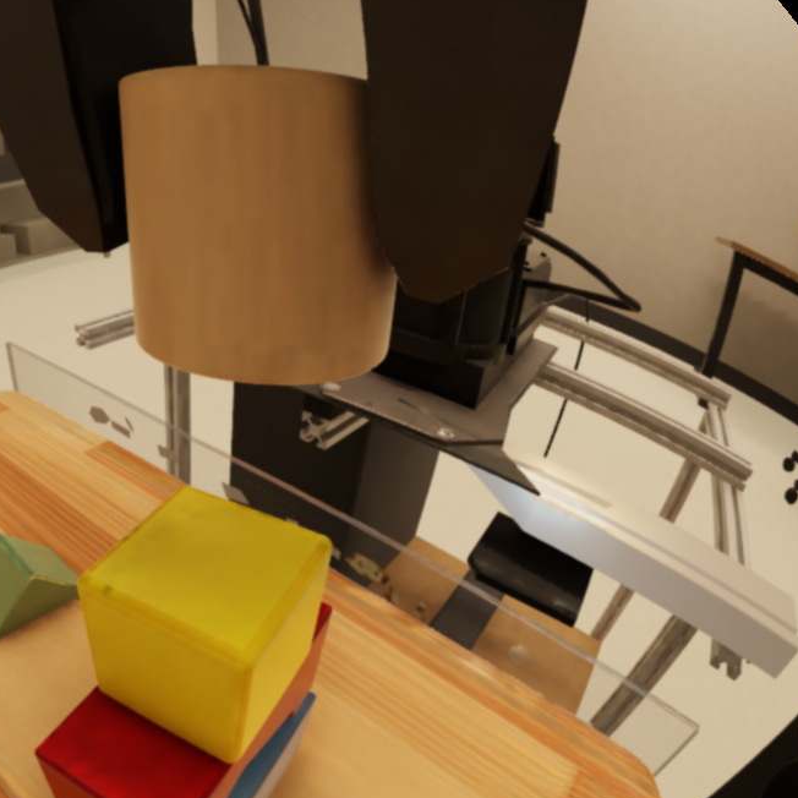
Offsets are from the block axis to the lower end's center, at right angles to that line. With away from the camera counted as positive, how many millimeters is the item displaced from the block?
1.0 mm
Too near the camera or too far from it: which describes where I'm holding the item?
Too far from it.
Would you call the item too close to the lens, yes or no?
No
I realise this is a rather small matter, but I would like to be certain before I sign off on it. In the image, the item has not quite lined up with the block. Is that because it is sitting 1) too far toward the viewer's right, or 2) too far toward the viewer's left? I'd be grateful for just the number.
1
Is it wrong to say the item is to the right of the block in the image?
No
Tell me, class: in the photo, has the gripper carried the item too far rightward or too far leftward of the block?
It has carried it too far rightward.
